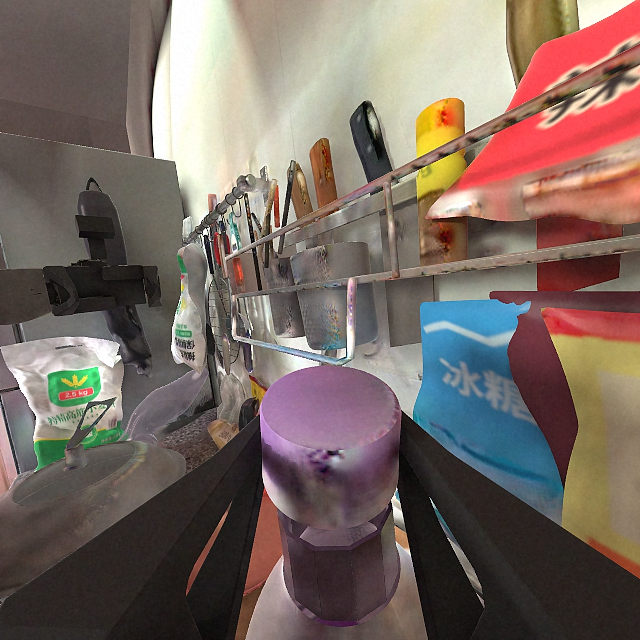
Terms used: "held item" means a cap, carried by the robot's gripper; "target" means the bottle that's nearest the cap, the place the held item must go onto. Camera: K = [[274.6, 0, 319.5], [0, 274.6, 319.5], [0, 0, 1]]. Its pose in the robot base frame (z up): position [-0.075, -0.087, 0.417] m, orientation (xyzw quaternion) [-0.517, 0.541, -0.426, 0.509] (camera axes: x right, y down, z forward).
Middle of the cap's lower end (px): [329, 461]
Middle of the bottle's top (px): [334, 497]
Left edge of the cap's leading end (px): [262, 464]
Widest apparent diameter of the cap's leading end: 136 px
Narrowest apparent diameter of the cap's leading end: 113 px
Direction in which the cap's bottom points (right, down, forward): [0.01, 0.94, 0.33]
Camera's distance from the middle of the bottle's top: 12.3 cm
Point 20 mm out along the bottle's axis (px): [328, 447]
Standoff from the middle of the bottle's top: 15 mm
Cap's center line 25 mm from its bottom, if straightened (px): [322, 396]
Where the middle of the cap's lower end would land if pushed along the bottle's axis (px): [333, 497]
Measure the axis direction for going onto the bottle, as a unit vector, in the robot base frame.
[0.00, 0.00, -1.00]
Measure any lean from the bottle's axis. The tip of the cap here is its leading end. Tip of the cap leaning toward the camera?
No
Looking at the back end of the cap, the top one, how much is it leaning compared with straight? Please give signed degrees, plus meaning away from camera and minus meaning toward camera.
-12.7°
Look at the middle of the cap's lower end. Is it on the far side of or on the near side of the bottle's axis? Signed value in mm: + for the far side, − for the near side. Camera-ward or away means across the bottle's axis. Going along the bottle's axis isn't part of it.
0
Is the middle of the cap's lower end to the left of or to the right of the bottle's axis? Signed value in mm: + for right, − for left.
0
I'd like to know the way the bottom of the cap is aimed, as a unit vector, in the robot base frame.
[0.21, 0.11, -0.97]
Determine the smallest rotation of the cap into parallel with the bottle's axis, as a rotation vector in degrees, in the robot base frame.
[-6, 12, 0]
